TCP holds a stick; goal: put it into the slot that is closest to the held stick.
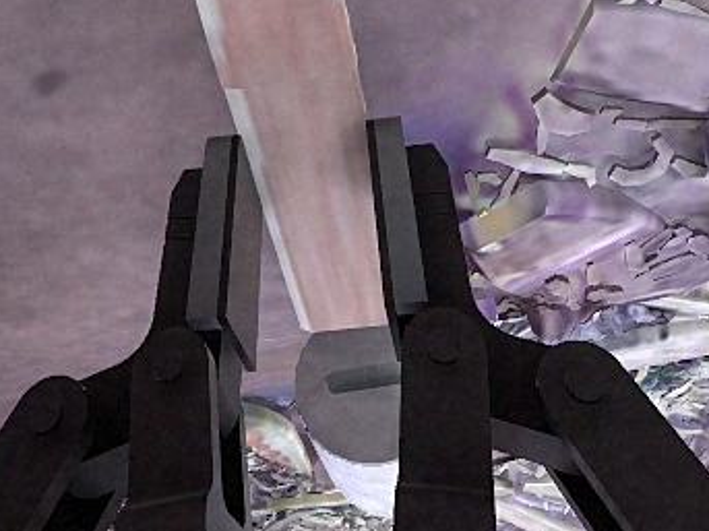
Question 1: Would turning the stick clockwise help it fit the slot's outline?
No.
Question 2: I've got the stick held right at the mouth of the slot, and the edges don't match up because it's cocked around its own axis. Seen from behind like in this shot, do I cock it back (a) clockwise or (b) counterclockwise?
b
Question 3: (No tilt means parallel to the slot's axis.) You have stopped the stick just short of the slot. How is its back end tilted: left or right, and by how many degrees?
Right, 3.6°
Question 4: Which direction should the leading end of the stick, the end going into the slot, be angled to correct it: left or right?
right
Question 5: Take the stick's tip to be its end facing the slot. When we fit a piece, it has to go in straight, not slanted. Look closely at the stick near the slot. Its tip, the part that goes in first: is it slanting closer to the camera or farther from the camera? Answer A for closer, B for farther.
A
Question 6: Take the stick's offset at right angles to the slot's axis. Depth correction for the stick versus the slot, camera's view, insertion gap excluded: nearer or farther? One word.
farther
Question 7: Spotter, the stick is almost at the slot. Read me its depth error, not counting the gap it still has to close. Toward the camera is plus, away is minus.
+4.5 mm
